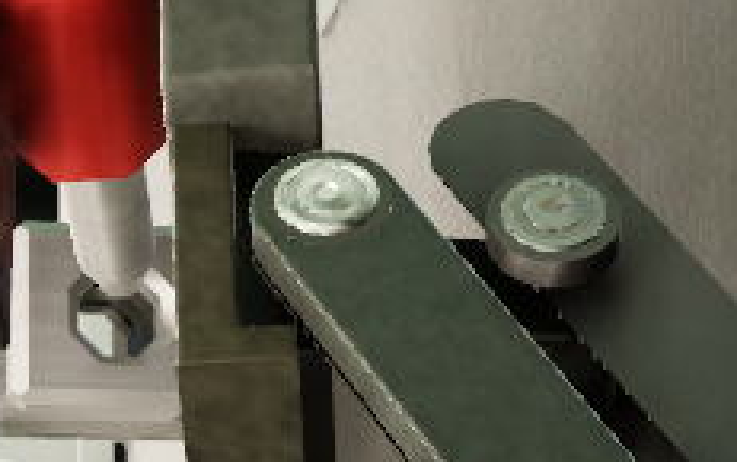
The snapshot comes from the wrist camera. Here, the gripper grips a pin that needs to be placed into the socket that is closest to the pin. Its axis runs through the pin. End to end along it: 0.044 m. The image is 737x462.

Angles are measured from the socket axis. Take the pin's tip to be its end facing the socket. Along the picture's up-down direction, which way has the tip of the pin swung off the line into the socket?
Downward

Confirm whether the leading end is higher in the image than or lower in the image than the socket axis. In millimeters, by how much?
1.5 mm higher

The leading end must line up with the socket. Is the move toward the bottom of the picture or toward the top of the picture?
Down

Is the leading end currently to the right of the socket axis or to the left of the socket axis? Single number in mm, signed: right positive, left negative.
-0.5

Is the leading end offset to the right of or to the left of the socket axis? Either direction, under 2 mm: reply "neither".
neither

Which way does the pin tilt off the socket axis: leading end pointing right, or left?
Right

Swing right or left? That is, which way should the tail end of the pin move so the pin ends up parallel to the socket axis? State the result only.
Right

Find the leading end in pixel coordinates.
(121, 280)

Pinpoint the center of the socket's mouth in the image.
(121, 311)

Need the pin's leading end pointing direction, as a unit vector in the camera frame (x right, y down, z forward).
[0.08, 0.46, 0.89]

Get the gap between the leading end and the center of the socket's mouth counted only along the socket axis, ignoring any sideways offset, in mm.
2.4

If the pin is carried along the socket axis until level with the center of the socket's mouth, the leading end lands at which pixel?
(114, 289)

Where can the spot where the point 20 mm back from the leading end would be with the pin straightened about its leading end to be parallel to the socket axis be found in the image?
(191, 197)
